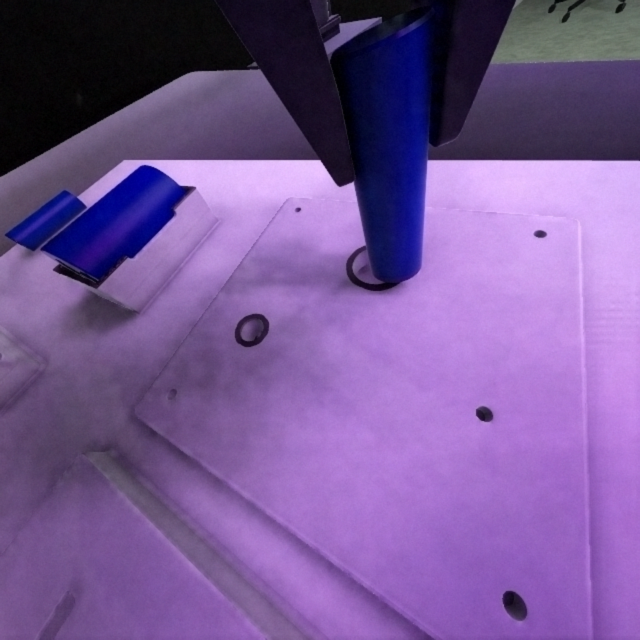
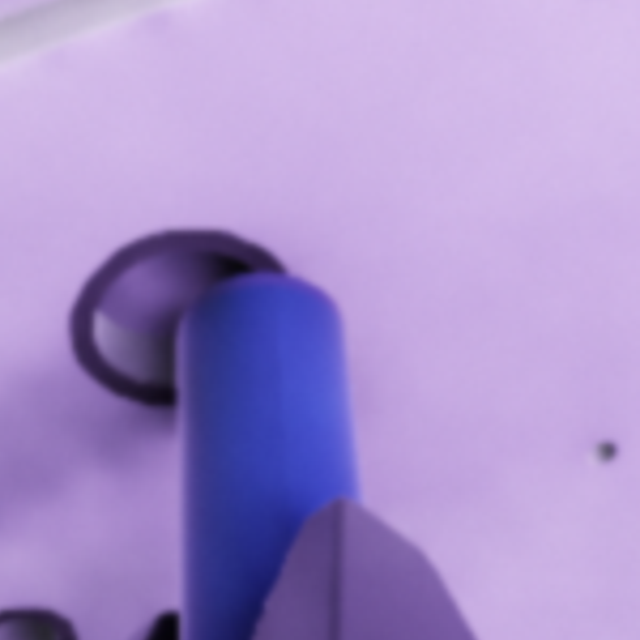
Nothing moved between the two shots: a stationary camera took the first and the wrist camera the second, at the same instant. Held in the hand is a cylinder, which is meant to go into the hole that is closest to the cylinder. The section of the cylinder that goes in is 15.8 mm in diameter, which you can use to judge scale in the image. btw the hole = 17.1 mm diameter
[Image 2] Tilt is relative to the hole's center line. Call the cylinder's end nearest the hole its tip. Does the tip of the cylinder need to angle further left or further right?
Further left

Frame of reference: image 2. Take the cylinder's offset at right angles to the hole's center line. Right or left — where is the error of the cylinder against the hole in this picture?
Right

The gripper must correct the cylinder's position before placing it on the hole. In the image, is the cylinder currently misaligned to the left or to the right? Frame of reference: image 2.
To the right
